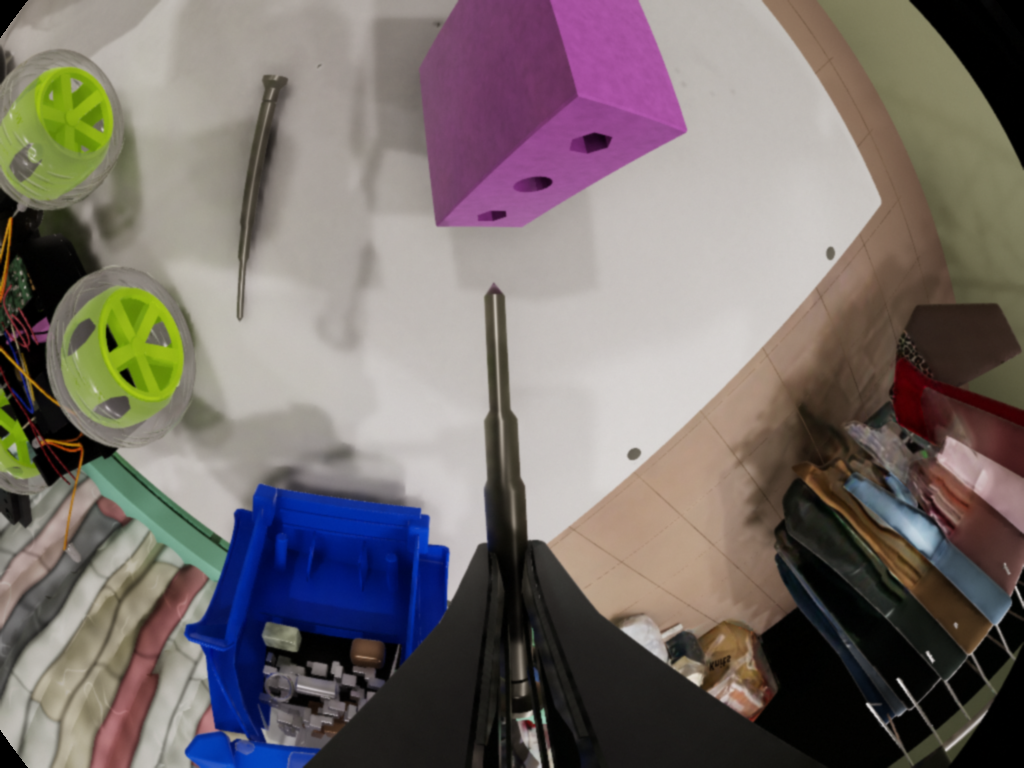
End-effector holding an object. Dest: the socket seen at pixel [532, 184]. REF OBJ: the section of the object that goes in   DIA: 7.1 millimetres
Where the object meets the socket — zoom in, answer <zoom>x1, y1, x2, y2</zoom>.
<zoom>310, 150, 600, 440</zoom>
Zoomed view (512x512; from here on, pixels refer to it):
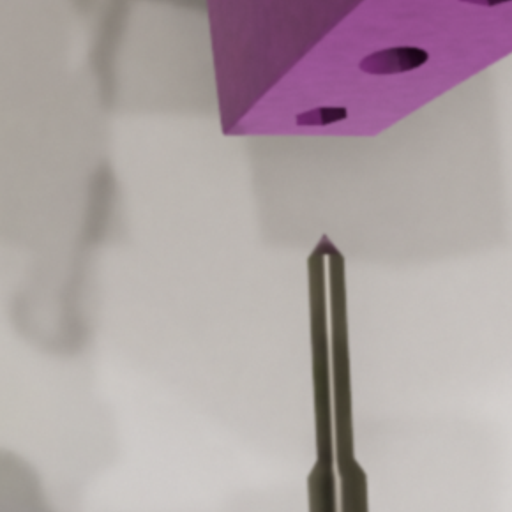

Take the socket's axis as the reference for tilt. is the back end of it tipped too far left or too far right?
left

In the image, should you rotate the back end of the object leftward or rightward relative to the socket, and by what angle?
Rightward, 5°

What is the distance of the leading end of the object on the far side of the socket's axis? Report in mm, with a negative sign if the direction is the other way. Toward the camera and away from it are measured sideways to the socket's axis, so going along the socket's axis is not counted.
+1.9

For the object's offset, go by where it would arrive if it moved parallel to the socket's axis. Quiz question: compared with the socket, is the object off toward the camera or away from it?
Away from it

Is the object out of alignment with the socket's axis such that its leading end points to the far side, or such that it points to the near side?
far side

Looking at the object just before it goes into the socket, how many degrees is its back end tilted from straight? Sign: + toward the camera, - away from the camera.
+4°

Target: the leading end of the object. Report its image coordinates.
(324,233)

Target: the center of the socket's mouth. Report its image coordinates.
(393,61)

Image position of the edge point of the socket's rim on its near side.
(393,47)

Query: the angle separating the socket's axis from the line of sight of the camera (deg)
68°

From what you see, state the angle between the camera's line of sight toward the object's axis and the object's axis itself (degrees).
77°

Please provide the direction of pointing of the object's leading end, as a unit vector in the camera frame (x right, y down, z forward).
[-0.05, -1.00, -0.01]

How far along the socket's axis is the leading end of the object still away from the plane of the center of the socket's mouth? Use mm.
20.2 mm

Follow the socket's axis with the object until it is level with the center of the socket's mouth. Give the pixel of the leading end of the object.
(301,81)

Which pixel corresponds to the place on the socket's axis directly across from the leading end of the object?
(420,215)
